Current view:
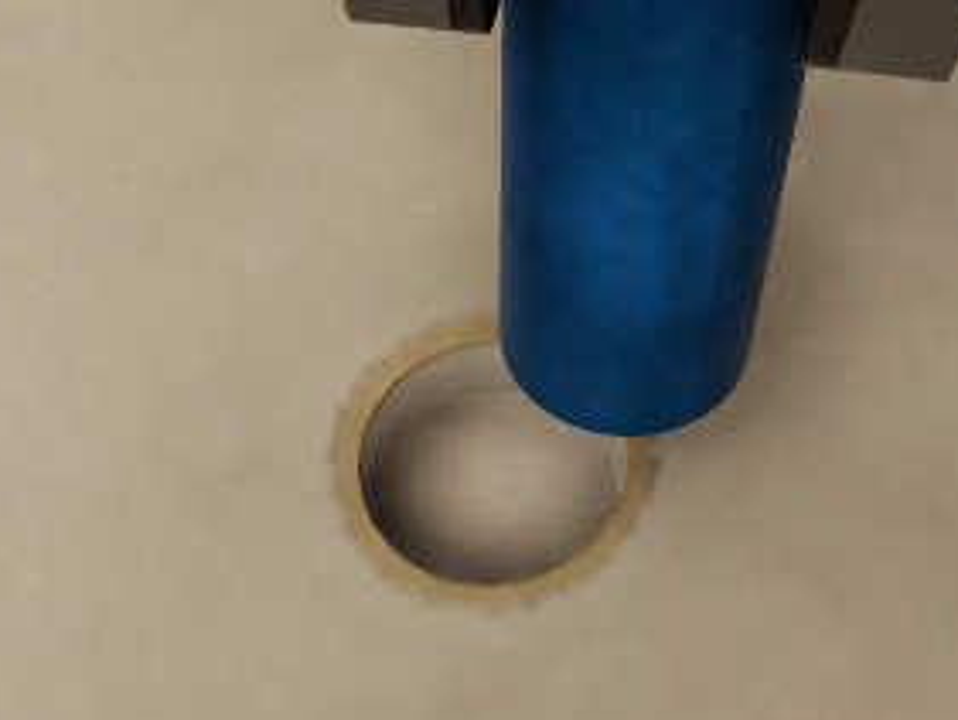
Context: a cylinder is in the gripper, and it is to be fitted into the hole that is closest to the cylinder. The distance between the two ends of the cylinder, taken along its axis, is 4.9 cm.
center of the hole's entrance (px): [492, 459]
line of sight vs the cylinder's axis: 35 degrees
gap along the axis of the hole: 8.8 mm
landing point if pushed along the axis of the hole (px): [615, 400]
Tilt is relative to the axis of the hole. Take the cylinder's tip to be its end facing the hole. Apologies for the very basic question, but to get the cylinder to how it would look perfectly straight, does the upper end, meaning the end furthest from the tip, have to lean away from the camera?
No
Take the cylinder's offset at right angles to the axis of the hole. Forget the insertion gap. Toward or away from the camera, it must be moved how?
Toward the camera
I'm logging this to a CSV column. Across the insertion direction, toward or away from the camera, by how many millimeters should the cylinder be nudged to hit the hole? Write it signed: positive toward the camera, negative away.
4.5
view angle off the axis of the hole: 25 degrees
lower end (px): [623, 337]
